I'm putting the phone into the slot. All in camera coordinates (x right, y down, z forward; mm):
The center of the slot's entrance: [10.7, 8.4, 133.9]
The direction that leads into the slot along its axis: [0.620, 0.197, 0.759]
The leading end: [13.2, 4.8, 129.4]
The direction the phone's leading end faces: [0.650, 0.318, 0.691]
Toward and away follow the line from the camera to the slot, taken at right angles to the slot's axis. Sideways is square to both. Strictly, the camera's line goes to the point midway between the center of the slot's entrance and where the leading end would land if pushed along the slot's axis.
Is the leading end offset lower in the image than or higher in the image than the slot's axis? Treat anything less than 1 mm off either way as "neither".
Higher
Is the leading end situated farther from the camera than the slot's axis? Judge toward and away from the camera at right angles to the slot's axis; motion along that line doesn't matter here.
No
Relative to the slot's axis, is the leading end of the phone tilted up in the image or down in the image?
Down
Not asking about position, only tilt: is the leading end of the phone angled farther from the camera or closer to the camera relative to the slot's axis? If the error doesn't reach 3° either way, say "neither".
Closer
